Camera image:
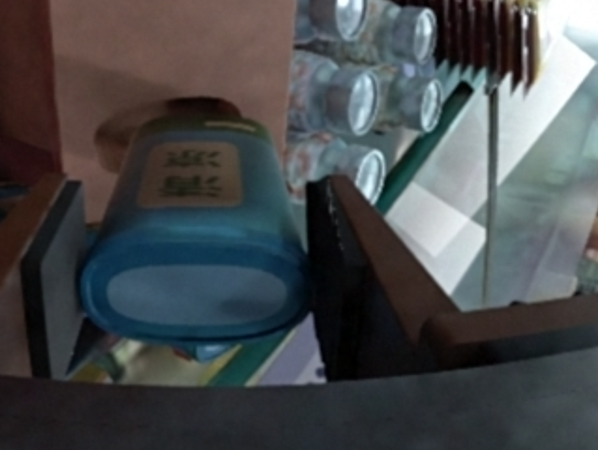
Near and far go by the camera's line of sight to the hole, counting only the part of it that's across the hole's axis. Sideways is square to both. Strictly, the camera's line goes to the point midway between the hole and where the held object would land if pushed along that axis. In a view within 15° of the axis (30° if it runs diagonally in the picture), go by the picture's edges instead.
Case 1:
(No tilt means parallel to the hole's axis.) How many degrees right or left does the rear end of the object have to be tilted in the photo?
10.3° right.
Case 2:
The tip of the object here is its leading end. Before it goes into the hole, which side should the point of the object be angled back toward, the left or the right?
It should be angled back toward the left.
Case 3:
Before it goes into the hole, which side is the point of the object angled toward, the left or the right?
It's angled toward the right.
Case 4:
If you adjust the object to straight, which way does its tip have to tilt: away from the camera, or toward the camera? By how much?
Toward the camera, 21.2 degrees
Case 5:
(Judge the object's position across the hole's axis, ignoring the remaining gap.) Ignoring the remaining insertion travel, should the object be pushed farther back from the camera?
No.
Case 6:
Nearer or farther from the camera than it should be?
farther
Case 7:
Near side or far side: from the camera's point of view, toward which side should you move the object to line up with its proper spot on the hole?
Near side
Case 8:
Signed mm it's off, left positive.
-6.1 mm
